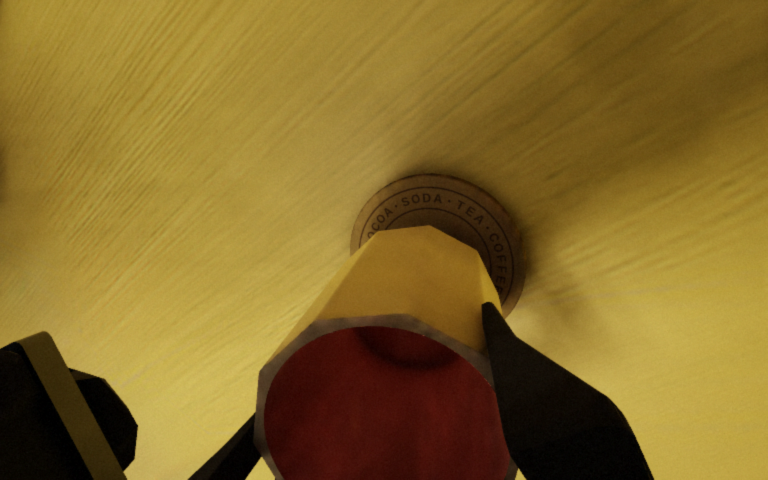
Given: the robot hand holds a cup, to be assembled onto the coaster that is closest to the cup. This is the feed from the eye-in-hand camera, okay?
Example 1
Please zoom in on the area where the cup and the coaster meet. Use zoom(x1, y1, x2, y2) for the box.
zoom(130, 40, 570, 480)
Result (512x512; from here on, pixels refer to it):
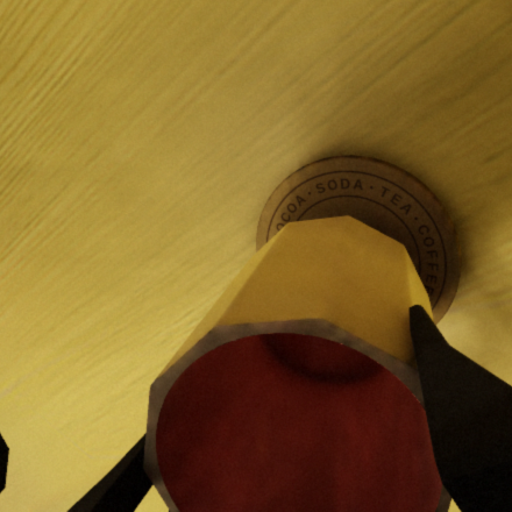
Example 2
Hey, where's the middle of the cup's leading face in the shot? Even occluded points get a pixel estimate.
(332, 303)
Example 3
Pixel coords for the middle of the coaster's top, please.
(351, 260)
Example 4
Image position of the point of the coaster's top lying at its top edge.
(355, 157)
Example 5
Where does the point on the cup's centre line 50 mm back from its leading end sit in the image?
(318, 361)
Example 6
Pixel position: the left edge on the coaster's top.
(254, 246)
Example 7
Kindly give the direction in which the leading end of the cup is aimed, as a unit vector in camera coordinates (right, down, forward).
[0.16, -0.28, 0.95]
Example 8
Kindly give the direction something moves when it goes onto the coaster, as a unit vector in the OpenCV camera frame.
[0.34, -0.34, 0.87]
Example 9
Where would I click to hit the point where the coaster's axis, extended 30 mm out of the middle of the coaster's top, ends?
(333, 288)
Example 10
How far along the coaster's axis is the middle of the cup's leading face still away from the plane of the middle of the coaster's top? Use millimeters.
23.6 mm
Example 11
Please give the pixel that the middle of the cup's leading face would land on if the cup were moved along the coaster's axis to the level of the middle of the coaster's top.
(346, 281)
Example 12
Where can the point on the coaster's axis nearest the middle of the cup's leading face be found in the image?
(337, 282)
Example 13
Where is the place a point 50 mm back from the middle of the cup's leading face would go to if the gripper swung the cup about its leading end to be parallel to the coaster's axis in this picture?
(292, 368)
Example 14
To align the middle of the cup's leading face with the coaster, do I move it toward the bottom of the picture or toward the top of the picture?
Up
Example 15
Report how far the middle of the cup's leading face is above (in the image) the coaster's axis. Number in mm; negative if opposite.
-10.7
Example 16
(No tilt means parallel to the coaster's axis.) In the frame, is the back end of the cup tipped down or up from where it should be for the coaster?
up
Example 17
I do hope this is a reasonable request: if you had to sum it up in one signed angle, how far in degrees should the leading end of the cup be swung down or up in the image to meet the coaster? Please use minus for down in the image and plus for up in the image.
+5°
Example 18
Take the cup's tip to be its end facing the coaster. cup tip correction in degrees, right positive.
11
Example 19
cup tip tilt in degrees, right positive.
-11
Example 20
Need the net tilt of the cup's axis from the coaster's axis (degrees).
12 deg
